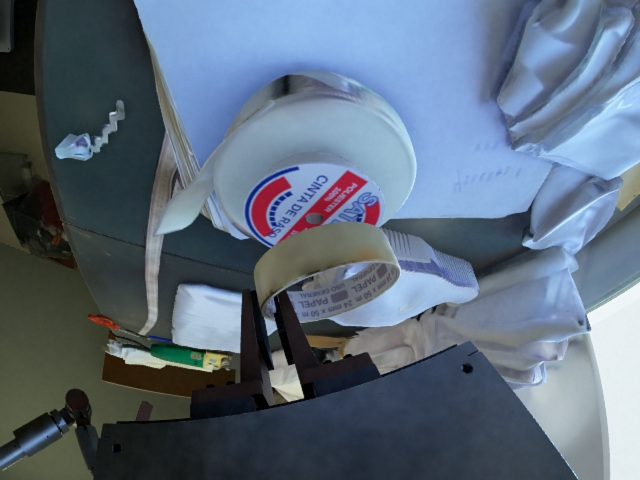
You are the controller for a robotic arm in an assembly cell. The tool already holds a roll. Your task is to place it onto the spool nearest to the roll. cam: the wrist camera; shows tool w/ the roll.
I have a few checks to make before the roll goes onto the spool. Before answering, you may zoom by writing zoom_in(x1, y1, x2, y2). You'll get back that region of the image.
zoom_in(140, 50, 440, 350)
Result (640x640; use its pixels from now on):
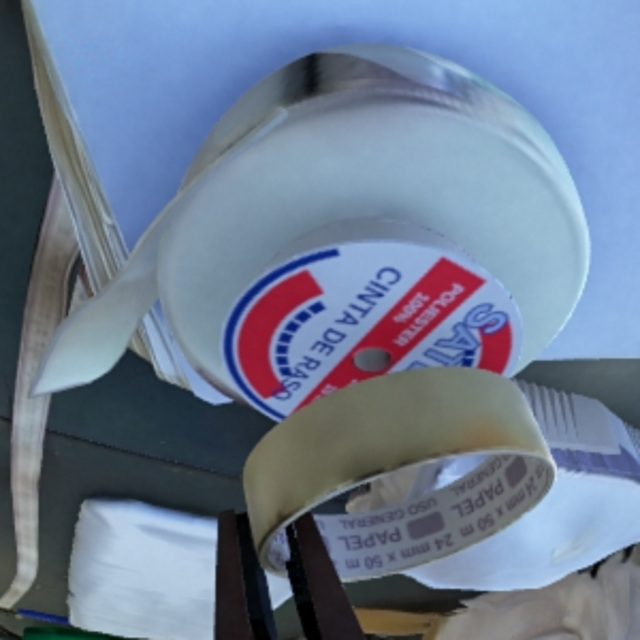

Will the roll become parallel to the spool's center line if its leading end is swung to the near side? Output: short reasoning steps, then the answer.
Leading end at (388, 455)
20 mm back along its center line: (409, 522)
If it were straight, that would be at (393, 523)
The difference has a component of 1.4 px to the far side
At about 1.49 px/mm, that's 1.4 / 1.49 = 0.9 mm
Its back end leans asin(0.9 / 20) = 3° that way, so its leading end points to the near side
=> no

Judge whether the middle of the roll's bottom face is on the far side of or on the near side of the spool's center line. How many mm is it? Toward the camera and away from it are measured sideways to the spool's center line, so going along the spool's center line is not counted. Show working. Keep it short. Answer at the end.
Leading end at (388, 455), spool at (373, 360)
Gap along the axis ≈ 18.0 mm
Pushed straight on, it lands at (384, 401)
Its miss has a component of 41.2 px to the far side
Scale that way ≈ 2.15 px/mm
Offset = 41.2 / 2.15 = 19.2 mm
=> far side, 19.2 mm

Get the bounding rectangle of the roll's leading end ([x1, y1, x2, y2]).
[242, 365, 525, 518]

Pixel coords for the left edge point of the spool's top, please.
(221, 372)

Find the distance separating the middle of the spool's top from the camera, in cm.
15.6 cm

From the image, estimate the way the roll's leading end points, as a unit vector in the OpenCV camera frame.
[-0.27, -0.82, 0.51]

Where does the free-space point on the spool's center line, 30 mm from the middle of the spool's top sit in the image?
(379, 461)

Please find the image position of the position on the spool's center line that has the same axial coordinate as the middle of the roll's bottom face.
(377, 418)

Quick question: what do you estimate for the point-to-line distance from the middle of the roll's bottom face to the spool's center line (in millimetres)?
19.3 mm
